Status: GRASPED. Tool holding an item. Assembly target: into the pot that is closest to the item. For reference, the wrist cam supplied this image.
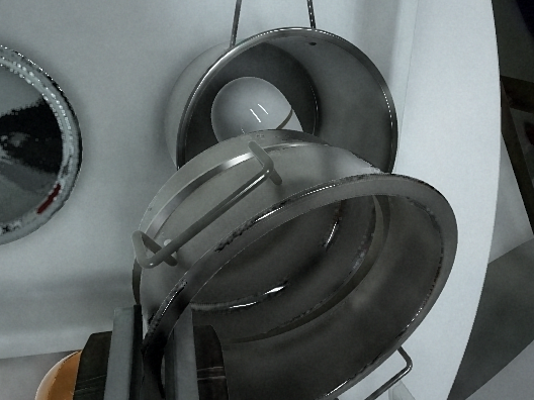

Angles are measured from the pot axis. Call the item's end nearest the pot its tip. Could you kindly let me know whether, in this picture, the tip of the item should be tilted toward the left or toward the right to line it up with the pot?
The tip should be tilted toward the right.
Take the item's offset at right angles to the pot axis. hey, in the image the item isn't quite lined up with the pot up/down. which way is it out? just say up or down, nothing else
down
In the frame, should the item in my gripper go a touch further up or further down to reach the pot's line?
up
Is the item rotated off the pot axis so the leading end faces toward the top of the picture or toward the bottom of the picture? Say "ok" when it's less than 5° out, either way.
up
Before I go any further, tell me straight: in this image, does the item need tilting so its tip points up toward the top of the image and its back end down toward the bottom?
No
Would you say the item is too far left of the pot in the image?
Yes
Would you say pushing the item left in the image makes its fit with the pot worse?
Yes
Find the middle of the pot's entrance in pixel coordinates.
(296, 150)
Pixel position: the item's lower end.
(247, 226)
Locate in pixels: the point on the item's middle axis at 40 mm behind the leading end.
(303, 314)
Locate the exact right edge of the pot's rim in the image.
(393, 143)
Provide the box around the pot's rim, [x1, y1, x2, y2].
[185, 37, 392, 254]
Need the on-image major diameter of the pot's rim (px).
222 px
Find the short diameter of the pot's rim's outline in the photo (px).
200 px
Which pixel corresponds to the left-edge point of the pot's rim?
(184, 158)
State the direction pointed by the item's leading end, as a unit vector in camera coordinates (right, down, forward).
[-0.39, -0.49, 0.78]
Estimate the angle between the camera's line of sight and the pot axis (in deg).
27°
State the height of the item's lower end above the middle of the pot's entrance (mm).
16.8 mm
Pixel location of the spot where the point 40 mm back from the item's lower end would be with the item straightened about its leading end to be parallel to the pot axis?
(290, 282)
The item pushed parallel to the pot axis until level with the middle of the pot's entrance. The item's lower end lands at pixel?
(235, 209)
